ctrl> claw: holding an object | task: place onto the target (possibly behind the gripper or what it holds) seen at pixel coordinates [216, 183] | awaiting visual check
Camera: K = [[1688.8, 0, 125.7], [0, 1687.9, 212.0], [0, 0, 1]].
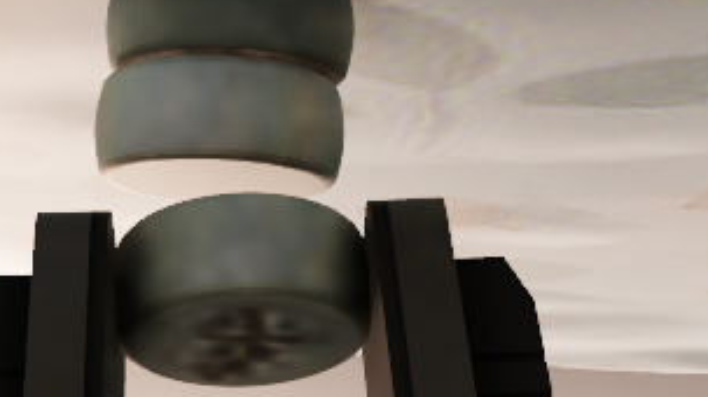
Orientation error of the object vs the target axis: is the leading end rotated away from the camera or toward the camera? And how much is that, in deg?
17° away

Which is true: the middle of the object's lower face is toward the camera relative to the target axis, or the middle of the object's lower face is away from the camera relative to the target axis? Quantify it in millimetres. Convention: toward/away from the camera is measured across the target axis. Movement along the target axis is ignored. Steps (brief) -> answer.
Leading end at (238, 246), target at (216, 183)
Gap along the axis ≈ 7.1 mm
Pushed straight on, it lands at (241, 173)
Its miss has a component of 10.2 px toward the camera
Scale that way ≈ 2.13 px/mm
Offset = 10.2 / 2.13 = 4.8 mm
Answer: 4.8 mm toward

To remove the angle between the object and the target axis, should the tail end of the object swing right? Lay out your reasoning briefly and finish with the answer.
Leading end at (238, 246)
10 mm back along its center line: (244, 342)
If it were straight, that would be at (234, 350)
The difference has a component of 8.9 px right
At about 10.69 px/mm, that's 8.9 / 10.69 = 0.8 mm
Its tail end leans asin(0.8 / 10) = 5° that way, so its leading end points left
Answer: No
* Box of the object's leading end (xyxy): [113, 186, 364, 300]
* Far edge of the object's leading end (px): (238, 299)
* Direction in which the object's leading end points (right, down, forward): [-0.02, -0.88, 0.47]
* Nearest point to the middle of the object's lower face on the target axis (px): (213, 253)
